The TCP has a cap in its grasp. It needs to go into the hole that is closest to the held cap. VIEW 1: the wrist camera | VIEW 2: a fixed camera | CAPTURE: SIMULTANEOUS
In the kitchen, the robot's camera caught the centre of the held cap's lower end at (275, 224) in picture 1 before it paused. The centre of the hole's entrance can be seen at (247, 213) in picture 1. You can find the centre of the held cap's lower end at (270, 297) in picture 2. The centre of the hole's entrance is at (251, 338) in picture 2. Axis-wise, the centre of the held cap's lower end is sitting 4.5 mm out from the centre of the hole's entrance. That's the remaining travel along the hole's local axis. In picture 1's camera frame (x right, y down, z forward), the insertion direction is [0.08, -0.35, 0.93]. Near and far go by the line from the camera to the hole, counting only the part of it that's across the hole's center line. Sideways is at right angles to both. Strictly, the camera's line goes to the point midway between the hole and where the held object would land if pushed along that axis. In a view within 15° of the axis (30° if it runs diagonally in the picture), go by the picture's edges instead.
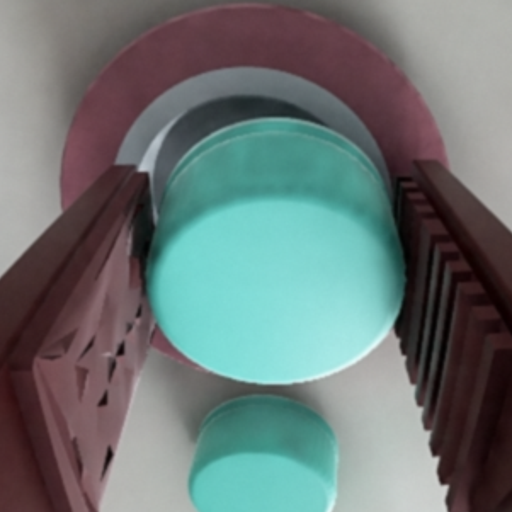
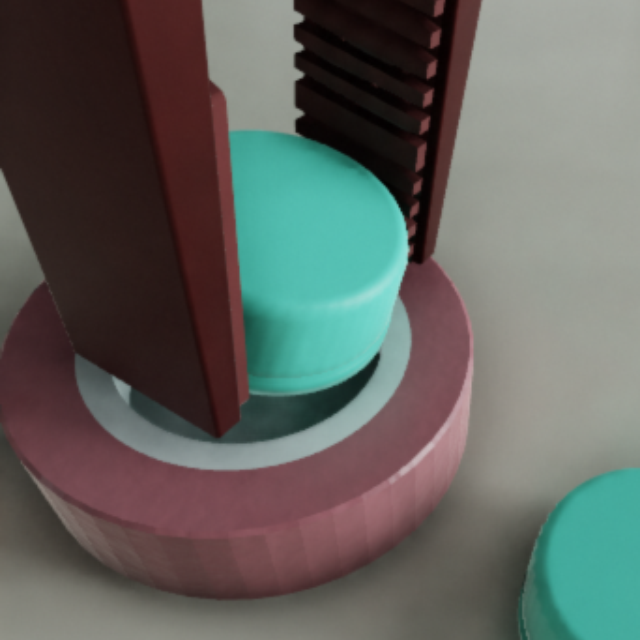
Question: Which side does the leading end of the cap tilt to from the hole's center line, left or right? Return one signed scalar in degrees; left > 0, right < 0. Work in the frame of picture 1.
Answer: 9

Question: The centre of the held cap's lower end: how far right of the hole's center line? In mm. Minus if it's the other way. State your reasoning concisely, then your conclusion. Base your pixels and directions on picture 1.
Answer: Leading end at (275, 224), hole at (247, 213)
Gap along the axis ≈ 4.5 mm
Pushed straight in, it lands at (277, 213)
Its miss has a component of 29.0 px right
Scale that way ≈ 6.57 px/mm
Offset = 29.0 / 6.57 = 4.4 mm
Answer: 4.4

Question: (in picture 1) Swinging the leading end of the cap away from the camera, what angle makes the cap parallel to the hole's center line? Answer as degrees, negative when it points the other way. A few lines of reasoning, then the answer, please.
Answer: Leading end at (275, 224)
10 mm back along its center line: (275, 266)
If it were straight, that would be at (268, 251)
The difference has a component of 13.1 px away from the camera
At about 7.06 px/mm, that's 13.1 / 7.06 = 1.9 mm
Its tail end leans asin(1.9 / 10) = 11° that way, so its leading end points toward the camera
Answer: 11
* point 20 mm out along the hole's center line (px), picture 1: (226, 268)
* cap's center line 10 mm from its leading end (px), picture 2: (278, 250)
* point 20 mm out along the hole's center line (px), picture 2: (226, 231)
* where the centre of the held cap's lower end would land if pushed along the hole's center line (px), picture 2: (274, 318)

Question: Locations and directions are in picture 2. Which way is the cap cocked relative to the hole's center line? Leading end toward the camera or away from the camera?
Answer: away

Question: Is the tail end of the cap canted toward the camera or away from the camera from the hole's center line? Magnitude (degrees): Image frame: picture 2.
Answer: toward, 7 degrees
